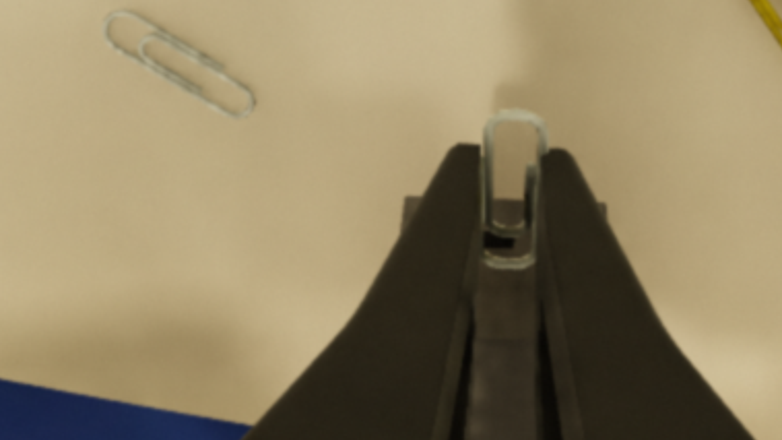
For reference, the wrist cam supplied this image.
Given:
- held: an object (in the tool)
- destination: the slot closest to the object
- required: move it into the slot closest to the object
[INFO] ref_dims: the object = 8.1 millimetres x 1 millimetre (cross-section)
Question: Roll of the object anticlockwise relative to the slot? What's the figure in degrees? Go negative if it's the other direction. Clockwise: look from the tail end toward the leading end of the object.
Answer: -2.2
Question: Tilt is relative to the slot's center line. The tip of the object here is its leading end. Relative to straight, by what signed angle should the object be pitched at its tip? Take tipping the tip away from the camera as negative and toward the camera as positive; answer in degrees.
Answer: +5.6°
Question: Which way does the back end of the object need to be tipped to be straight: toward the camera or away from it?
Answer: The back end needs to be tipped away from the camera.
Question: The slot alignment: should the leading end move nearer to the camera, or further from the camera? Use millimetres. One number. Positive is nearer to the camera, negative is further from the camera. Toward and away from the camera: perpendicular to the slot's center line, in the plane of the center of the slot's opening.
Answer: -6
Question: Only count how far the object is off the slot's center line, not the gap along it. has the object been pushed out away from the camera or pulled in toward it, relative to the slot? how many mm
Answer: pulled in toward the camera, 6 mm
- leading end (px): [506, 267]
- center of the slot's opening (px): [477, 239]
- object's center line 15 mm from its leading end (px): [508, 193]
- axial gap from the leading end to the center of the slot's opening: 3 mm
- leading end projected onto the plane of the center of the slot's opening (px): [506, 284]
